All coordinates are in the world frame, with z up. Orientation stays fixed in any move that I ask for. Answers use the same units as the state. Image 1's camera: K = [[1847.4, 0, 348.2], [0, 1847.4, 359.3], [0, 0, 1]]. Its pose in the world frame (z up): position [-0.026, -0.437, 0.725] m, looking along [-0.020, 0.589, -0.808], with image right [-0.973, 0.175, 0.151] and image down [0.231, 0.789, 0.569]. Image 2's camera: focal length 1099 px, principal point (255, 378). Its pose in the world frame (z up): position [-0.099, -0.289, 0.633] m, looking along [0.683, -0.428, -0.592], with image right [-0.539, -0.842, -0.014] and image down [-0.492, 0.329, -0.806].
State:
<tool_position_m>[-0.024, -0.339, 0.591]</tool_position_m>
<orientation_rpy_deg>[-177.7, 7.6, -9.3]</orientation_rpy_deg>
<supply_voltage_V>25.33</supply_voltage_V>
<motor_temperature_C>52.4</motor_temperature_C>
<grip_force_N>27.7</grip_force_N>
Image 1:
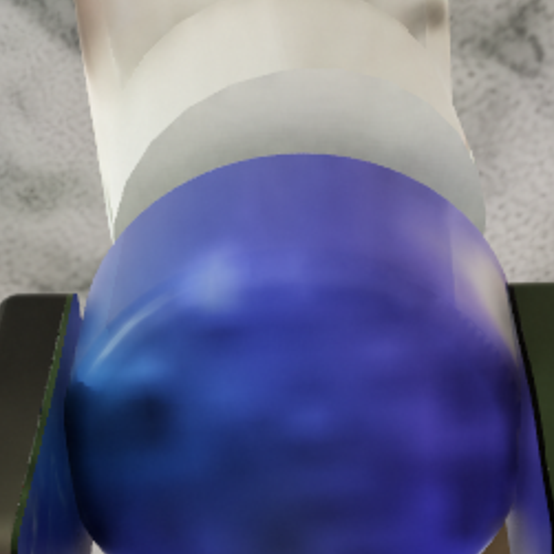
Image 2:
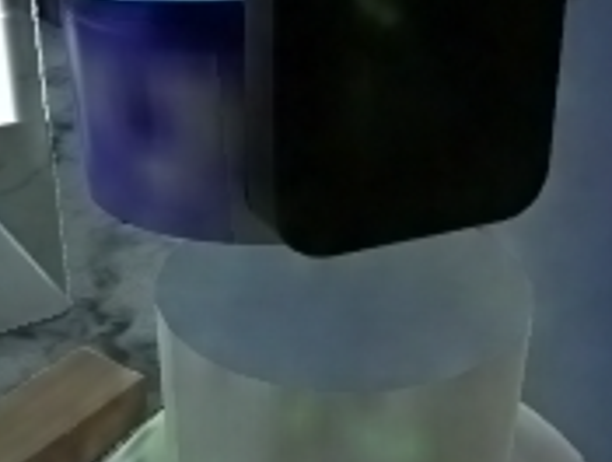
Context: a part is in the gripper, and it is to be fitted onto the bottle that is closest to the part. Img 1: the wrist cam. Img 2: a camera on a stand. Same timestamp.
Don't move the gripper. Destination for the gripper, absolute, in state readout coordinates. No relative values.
[-0.024, -0.339, 0.591]
